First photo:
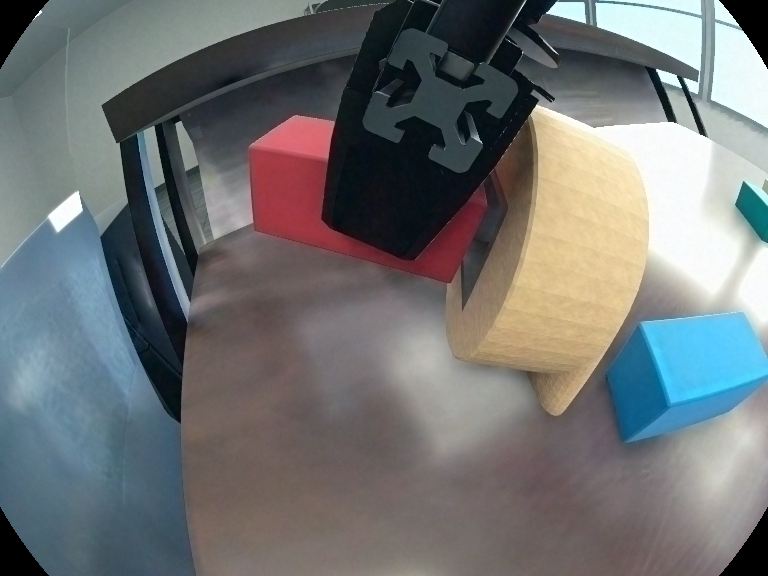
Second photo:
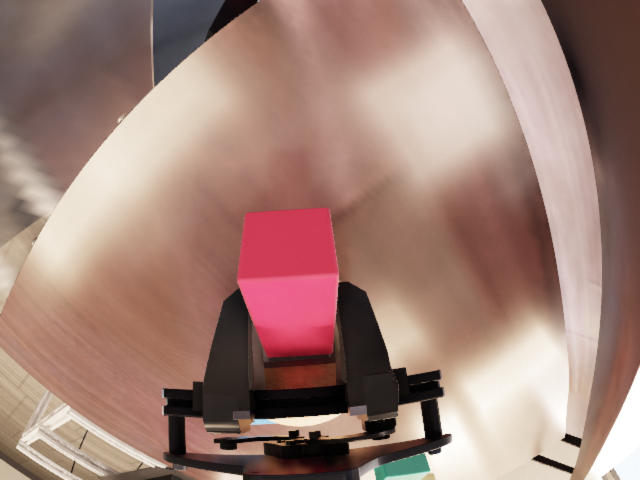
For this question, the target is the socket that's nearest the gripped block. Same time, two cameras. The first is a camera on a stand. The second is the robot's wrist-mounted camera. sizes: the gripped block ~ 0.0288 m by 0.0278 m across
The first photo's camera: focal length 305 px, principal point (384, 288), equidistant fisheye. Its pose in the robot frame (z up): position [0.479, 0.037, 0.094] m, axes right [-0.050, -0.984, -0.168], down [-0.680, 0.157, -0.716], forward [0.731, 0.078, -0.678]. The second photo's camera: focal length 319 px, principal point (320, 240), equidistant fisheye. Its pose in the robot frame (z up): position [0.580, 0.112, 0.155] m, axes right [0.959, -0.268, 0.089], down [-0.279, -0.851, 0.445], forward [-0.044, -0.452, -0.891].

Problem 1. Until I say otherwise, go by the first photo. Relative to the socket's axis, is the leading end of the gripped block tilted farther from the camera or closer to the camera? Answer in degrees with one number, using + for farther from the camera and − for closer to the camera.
2
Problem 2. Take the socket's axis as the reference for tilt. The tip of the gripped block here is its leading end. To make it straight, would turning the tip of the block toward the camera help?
Yes
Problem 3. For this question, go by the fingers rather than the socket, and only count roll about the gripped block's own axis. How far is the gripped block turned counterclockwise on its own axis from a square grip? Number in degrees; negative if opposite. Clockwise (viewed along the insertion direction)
0
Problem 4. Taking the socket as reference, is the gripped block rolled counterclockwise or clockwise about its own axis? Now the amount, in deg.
Clockwise, 1 degree
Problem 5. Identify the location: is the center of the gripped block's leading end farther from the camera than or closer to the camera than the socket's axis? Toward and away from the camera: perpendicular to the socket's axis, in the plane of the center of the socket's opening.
Farther
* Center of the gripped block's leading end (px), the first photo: (467, 219)
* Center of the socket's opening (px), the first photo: (477, 226)
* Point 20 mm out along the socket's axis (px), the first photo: (409, 212)
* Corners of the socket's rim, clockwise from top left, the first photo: (486, 161), (502, 211), (464, 298), (461, 236)
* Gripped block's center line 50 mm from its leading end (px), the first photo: (303, 175)
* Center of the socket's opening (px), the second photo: (294, 331)
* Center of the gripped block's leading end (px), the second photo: (298, 328)
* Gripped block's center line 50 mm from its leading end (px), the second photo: (289, 261)
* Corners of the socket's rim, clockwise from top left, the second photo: (262, 308), (324, 303), (330, 357), (262, 362)
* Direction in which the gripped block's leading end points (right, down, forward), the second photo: [0.00, 0.67, 0.75]
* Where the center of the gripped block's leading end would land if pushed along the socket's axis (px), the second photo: (298, 332)
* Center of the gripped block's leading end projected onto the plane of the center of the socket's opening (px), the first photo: (477, 222)
